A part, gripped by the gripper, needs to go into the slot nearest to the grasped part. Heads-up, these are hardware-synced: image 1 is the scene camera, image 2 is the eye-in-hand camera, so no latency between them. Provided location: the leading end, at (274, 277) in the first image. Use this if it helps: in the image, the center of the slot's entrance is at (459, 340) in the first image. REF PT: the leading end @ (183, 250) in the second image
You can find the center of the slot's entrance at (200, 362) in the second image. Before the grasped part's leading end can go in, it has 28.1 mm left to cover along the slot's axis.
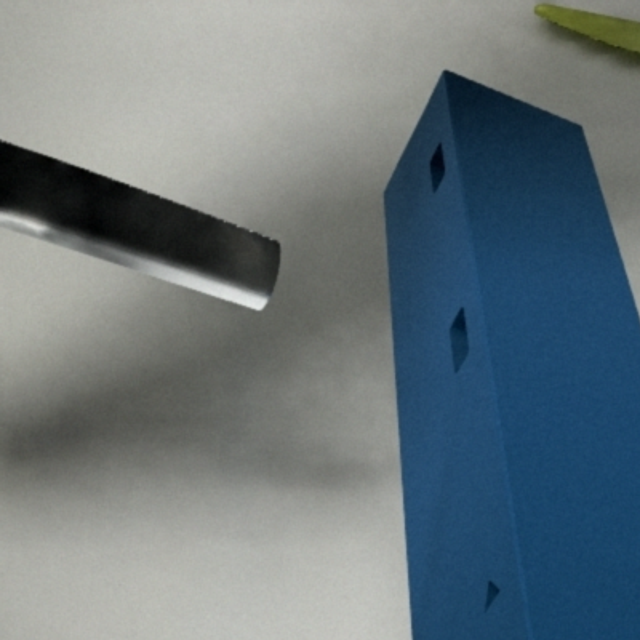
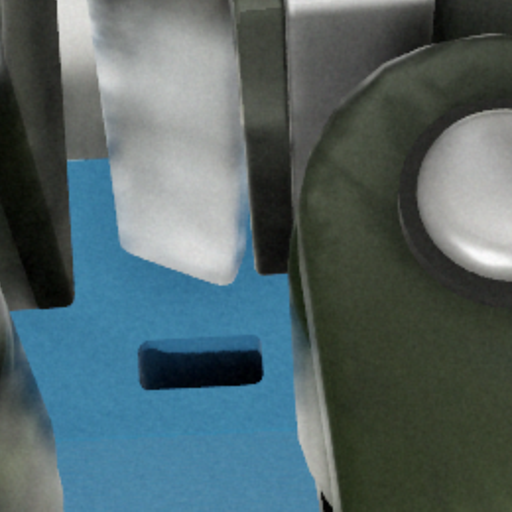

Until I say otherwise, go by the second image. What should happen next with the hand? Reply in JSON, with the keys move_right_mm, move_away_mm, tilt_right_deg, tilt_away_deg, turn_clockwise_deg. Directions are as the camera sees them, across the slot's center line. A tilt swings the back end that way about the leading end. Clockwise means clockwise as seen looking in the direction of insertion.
{"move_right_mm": 0.1, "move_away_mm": 0.4, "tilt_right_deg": -1, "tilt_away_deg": -1, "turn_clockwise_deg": -24}
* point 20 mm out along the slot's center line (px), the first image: (329, 297)
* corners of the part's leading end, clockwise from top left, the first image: (285, 240), (272, 301), (264, 314), (277, 254)
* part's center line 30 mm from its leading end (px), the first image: (50, 204)
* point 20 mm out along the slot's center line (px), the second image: (189, 283)
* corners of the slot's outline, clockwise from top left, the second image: (137, 340), (260, 334), (264, 384), (139, 391)
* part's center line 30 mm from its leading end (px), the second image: (164, 77)
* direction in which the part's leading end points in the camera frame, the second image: [0.07, 0.54, 0.84]
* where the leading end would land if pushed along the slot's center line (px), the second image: (199, 366)
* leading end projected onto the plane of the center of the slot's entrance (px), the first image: (460, 338)
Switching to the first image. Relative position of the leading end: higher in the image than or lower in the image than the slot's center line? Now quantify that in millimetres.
higher, 0.3 mm
